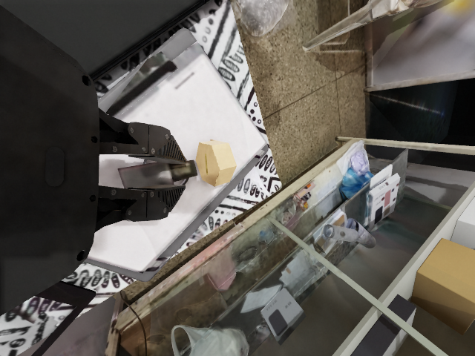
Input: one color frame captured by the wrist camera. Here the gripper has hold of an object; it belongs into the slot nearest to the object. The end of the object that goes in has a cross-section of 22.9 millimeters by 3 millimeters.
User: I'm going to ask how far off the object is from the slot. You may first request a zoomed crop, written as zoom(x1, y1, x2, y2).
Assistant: zoom(110, 110, 230, 230)
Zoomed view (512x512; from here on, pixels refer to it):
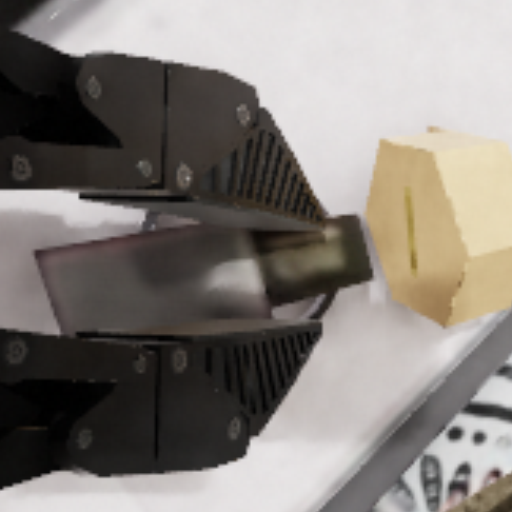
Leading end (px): [366, 246]
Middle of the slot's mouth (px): [411, 233]
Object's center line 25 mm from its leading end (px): [292, 263]
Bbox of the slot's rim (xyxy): [405, 195, 416, 270]
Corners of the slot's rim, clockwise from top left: [405, 195], [411, 197], [416, 270], [410, 267]
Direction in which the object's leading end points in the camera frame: [0.75, -0.25, 0.61]
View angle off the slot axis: 62°
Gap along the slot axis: 8.3 mm
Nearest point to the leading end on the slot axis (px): [387, 238]

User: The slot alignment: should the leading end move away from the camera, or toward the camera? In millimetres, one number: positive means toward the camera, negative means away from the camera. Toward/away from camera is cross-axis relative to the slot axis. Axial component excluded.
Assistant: 15.9

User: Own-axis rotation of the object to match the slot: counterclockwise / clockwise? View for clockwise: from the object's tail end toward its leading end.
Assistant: Clockwise

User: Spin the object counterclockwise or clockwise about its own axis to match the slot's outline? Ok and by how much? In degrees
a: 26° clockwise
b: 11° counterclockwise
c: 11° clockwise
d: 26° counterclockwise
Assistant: c
